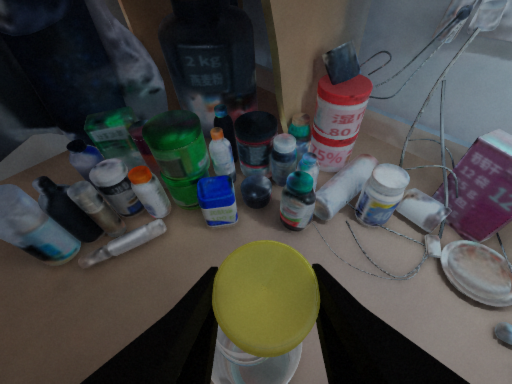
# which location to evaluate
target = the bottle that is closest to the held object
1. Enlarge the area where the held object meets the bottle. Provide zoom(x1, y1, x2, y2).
zoom(180, 184, 380, 384)
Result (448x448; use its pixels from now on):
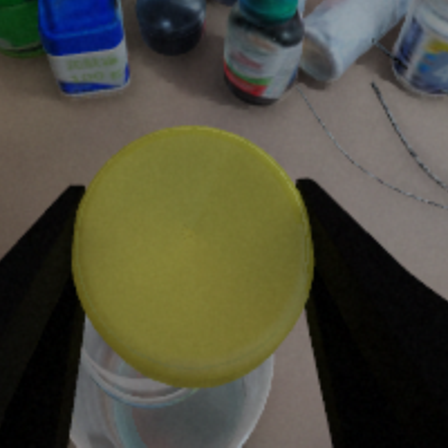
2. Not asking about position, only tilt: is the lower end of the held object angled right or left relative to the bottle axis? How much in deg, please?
1° left
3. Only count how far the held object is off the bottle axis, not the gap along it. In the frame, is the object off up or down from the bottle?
down
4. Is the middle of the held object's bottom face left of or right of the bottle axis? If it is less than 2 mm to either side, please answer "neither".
Right
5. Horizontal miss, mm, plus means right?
12.4 mm
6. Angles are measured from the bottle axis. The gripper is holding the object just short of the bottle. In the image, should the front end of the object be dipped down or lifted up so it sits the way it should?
down
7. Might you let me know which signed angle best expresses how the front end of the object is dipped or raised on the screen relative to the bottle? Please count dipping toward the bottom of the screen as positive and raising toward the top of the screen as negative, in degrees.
-3°
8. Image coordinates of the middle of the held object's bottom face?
[192, 260]
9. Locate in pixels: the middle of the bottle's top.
[142, 285]
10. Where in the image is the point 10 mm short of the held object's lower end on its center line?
[191, 245]
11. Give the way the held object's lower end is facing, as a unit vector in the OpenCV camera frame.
[0.04, 0.61, 0.79]
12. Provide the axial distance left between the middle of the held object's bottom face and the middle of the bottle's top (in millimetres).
26.0
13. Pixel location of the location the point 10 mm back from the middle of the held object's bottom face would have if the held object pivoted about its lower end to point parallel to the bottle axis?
[190, 243]
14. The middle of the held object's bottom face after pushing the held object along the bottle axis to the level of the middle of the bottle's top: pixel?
[195, 294]
